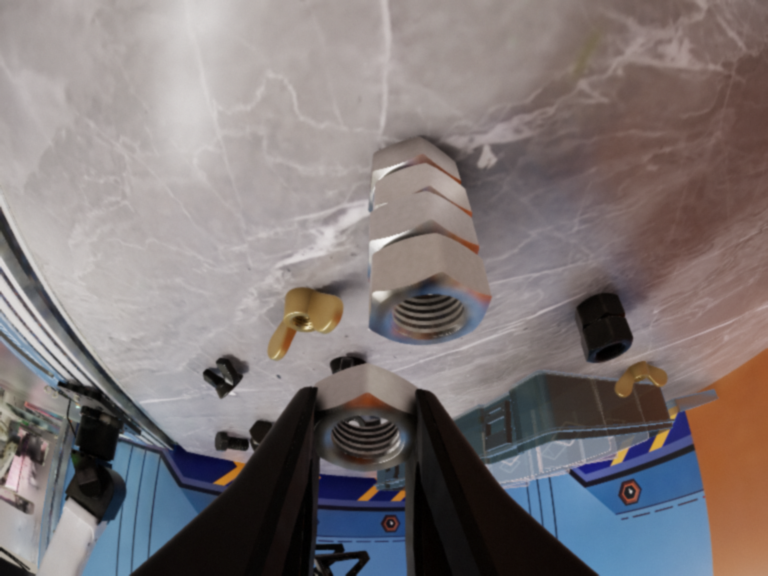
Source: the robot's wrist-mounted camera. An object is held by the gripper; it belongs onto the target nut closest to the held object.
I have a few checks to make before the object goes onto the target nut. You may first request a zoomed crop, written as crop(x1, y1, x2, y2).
crop(240, 160, 570, 490)
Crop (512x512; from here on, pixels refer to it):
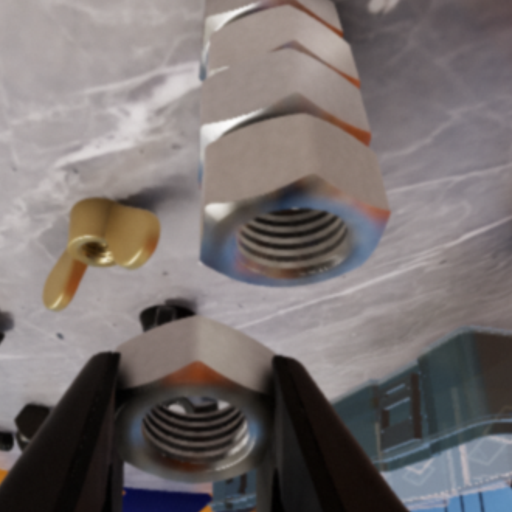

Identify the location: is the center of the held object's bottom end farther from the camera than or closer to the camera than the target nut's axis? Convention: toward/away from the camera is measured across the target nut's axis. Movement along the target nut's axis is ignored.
Farther

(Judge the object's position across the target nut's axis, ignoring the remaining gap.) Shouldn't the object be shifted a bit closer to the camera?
Yes

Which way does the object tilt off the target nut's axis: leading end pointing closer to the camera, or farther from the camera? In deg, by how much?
Farther, 27°

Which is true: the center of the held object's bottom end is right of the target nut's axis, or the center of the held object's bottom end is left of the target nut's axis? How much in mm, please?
Left, 13.7 mm

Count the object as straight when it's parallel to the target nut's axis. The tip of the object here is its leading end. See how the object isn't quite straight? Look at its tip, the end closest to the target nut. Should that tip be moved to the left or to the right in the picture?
Right

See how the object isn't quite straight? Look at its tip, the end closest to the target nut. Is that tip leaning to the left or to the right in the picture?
Left
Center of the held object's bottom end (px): (194, 378)
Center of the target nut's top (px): (291, 247)
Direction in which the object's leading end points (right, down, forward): [-0.03, -0.42, 0.90]
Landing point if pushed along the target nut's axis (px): (196, 315)
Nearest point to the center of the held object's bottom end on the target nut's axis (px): (297, 322)
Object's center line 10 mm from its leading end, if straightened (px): (193, 442)
